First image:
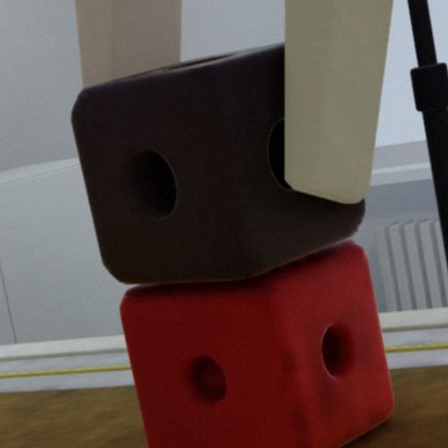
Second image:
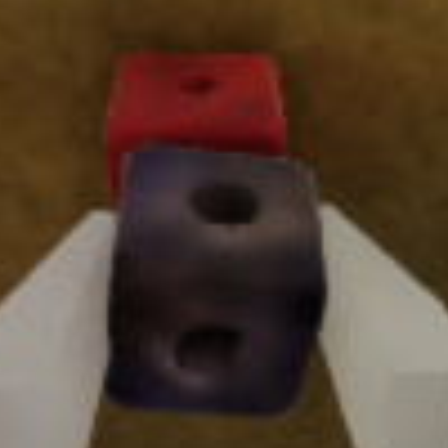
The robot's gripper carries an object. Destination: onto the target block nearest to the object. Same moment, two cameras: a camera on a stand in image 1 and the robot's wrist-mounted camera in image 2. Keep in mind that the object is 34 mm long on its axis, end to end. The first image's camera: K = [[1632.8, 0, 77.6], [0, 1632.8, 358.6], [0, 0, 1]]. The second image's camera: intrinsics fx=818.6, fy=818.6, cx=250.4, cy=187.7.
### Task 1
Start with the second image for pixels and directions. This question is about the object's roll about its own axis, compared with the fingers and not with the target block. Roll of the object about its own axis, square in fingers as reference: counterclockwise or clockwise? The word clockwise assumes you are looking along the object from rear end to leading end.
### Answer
clockwise
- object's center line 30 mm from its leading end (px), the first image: (203, 87)
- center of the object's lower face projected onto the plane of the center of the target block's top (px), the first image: (239, 265)
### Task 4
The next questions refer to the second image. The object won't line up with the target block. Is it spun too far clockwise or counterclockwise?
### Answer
It's spun 8.1° too far clockwise.
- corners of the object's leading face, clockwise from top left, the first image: (104, 288), (232, 240), (374, 231), (245, 283)
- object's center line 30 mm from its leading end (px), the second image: (211, 332)
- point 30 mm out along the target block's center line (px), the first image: (209, 91)
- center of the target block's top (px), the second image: (197, 202)
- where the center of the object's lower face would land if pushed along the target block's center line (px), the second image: (208, 217)
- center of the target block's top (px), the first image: (240, 262)
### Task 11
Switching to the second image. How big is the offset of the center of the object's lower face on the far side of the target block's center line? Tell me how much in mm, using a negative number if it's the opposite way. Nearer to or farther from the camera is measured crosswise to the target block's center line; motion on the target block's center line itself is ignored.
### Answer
3.6
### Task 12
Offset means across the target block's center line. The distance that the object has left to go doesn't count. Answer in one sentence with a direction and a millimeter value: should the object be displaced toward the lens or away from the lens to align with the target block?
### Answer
It should be displaced 3.6 mm toward the lens.
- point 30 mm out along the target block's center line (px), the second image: (197, 307)
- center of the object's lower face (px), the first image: (238, 260)
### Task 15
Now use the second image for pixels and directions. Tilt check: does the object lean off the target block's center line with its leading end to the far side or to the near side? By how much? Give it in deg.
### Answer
near side, 2.2 degrees
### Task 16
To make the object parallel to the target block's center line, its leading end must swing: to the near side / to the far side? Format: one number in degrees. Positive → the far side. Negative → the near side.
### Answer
2.2
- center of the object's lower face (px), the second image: (208, 220)
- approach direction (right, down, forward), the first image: [0.20, 0.97, 0.17]
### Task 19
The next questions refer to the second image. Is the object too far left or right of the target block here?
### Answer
right
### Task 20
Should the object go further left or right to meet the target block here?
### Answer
left
